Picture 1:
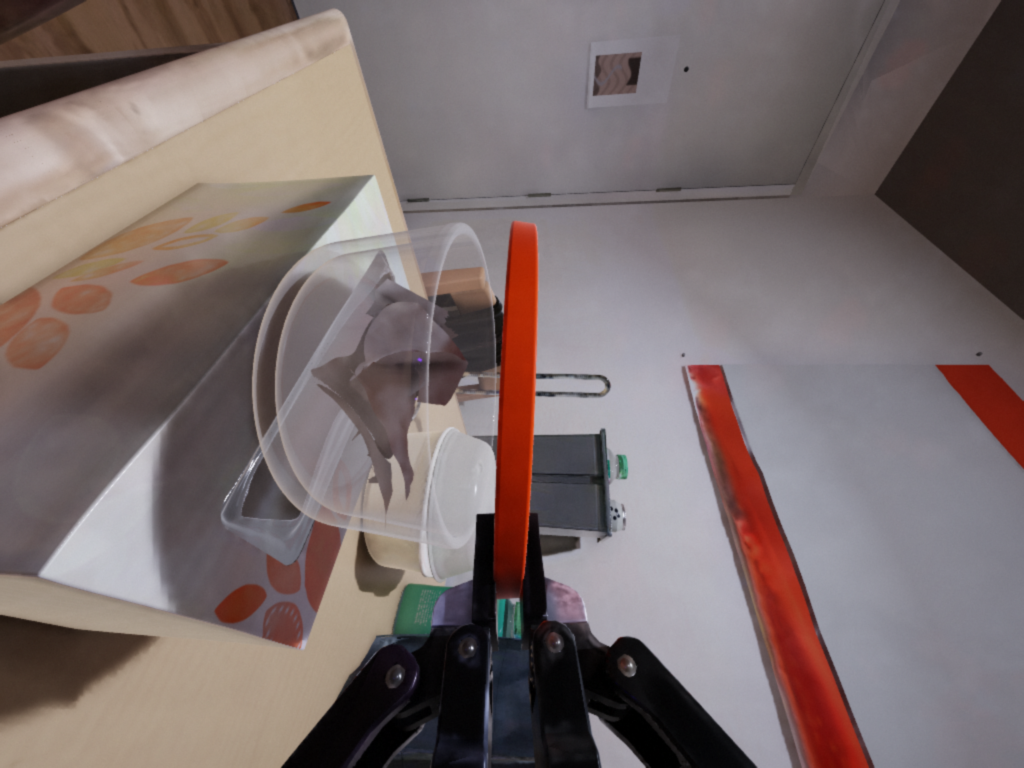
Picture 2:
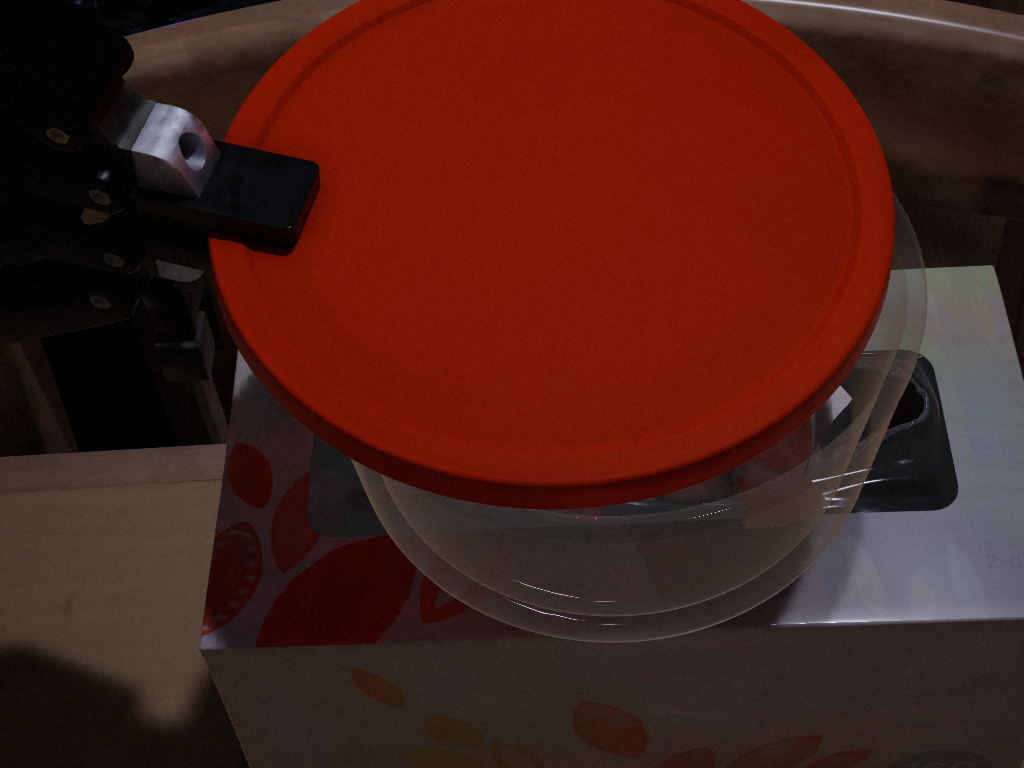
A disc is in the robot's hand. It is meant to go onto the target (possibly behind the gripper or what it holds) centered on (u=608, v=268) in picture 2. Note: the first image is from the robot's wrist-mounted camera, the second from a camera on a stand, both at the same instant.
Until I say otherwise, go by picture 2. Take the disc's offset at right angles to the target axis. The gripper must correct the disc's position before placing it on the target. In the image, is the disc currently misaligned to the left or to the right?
To the left

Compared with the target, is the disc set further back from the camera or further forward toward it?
Further back

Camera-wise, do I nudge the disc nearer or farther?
nearer

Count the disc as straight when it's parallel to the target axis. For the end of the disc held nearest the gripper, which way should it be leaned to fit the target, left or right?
left

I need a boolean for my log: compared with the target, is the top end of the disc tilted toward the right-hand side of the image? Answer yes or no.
yes

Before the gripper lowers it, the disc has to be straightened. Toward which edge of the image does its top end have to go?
Left

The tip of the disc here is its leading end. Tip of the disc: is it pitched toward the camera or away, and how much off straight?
Away, 5°
